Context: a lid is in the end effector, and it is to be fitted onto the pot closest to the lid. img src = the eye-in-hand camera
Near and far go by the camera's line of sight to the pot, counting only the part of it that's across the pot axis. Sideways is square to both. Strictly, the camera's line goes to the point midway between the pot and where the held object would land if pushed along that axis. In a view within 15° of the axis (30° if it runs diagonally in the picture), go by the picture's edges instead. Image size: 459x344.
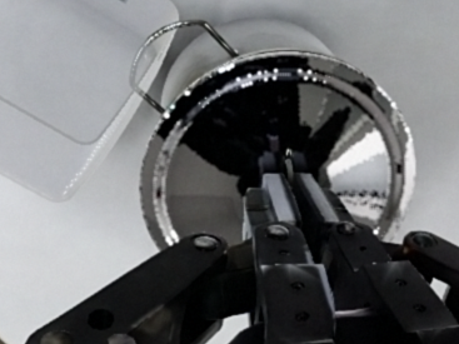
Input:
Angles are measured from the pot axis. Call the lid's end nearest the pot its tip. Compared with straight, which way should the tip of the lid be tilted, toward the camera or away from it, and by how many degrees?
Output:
Toward the camera, 4°

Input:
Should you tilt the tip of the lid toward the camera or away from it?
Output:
toward
